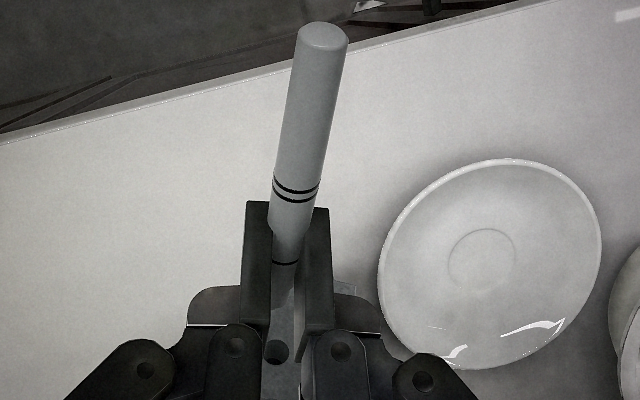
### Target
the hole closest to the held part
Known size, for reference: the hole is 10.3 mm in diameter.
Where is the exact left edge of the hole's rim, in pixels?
(262, 349)
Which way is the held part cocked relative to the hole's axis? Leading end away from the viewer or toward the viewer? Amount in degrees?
toward, 2°
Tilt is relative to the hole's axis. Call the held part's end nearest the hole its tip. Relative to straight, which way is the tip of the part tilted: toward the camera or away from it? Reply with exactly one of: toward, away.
toward
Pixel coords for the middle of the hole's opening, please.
(275, 352)
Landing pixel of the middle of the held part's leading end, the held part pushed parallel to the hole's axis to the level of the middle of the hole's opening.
(264, 351)
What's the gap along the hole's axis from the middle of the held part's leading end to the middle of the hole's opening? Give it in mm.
33.3 mm
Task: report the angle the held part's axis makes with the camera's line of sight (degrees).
31°
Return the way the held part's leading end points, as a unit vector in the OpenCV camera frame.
[-0.15, 0.67, 0.73]
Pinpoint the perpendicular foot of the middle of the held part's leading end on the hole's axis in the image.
(285, 309)
